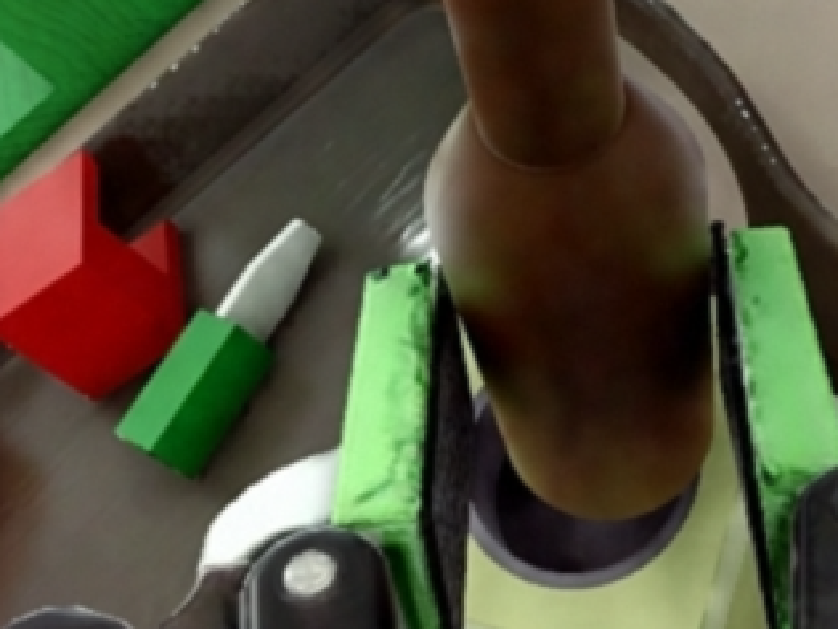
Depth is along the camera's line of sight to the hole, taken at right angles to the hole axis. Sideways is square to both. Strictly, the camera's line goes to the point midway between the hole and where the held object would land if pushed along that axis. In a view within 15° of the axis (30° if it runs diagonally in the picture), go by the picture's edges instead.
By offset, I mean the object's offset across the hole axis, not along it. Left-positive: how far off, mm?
-7 mm
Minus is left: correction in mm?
-7 mm
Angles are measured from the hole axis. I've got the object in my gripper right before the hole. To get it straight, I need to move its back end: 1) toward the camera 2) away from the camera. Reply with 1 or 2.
1
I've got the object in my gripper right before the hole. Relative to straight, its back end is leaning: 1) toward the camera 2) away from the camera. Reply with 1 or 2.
2
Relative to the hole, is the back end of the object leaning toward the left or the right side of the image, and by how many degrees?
Toward the right side, 6 degrees
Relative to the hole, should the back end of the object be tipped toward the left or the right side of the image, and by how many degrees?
Toward the left side, 6 degrees
